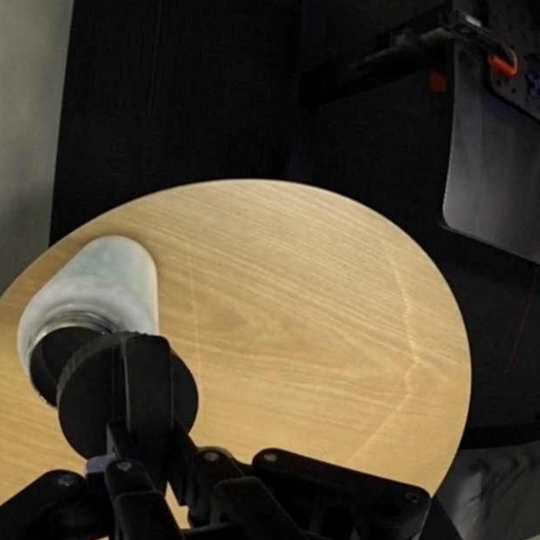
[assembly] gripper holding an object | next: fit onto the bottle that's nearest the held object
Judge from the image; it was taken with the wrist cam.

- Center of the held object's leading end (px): [123, 393]
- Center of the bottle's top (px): [76, 372]
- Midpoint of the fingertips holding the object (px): [142, 439]
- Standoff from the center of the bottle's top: 11.3 mm
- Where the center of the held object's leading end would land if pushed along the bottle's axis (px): [125, 383]
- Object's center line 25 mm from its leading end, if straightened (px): [119, 419]
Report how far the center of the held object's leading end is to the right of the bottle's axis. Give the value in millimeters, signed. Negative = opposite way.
27.3
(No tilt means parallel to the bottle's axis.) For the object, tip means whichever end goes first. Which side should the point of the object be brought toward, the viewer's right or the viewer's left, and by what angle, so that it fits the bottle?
The viewer's right, 12°
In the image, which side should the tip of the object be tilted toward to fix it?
Right
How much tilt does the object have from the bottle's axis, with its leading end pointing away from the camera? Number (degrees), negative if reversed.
8
